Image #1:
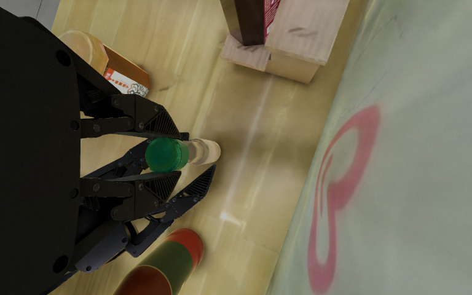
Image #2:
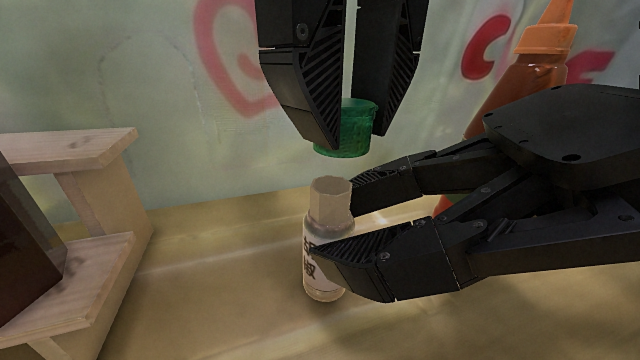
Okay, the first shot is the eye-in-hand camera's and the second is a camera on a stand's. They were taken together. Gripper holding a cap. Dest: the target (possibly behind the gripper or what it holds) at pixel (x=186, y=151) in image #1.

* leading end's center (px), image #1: [174, 154]
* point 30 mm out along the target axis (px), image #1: [174, 151]
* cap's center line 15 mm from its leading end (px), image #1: [167, 155]
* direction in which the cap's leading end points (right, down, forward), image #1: [0.13, 0.02, 0.99]
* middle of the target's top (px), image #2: [331, 184]
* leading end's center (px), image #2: [340, 147]
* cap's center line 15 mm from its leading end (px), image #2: [342, 122]
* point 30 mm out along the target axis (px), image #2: [334, 140]
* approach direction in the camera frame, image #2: [-0.03, 0.87, 0.49]
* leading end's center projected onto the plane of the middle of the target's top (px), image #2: [337, 185]
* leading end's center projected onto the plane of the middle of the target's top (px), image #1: [184, 154]
